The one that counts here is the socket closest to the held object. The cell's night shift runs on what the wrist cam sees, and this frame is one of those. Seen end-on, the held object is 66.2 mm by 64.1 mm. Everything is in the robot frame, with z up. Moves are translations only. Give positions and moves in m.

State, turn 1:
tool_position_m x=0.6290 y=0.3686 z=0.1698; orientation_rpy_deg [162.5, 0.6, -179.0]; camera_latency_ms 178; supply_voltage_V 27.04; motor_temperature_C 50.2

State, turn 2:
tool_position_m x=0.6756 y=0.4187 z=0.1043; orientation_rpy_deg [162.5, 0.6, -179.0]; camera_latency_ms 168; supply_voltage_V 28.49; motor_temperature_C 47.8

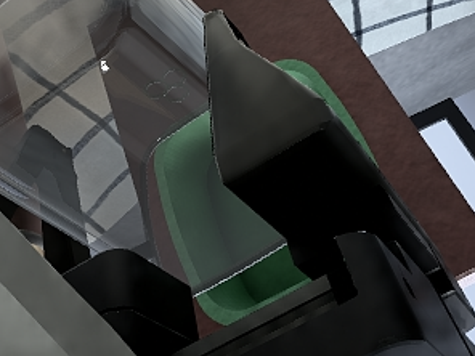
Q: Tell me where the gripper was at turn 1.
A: x=0.6290 y=0.3686 z=0.1698
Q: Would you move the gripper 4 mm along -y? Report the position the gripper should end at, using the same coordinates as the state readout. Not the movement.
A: x=0.6756 y=0.4147 z=0.1043
